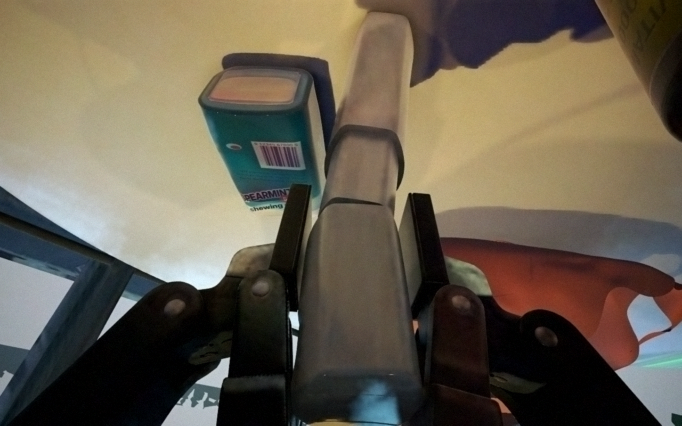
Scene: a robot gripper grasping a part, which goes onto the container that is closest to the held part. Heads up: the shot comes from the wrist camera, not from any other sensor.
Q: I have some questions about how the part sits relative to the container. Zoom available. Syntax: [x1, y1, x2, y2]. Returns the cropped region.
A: [200, 46, 580, 426]
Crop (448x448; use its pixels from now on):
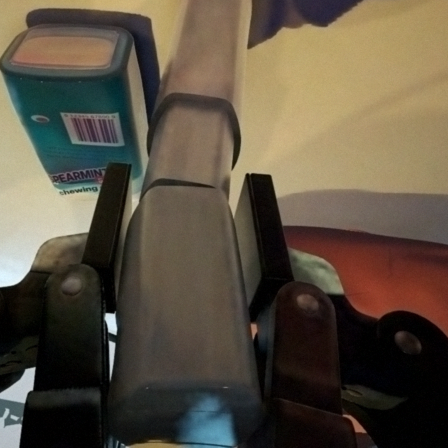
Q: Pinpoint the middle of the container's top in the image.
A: (181, 223)
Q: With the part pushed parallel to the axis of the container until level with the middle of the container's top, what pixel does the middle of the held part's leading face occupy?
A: (182, 226)
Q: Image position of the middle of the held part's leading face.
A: (179, 246)
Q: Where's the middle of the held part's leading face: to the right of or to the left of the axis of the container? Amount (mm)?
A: 0 mm
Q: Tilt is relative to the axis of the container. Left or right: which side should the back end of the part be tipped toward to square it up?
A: Left
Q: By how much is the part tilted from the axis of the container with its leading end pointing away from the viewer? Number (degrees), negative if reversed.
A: 13
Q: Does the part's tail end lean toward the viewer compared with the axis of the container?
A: Yes
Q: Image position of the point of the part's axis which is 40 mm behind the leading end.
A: (182, 411)
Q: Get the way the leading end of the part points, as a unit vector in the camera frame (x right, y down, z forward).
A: [0.01, -0.70, 0.71]
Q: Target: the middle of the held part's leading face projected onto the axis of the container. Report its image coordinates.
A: (177, 243)
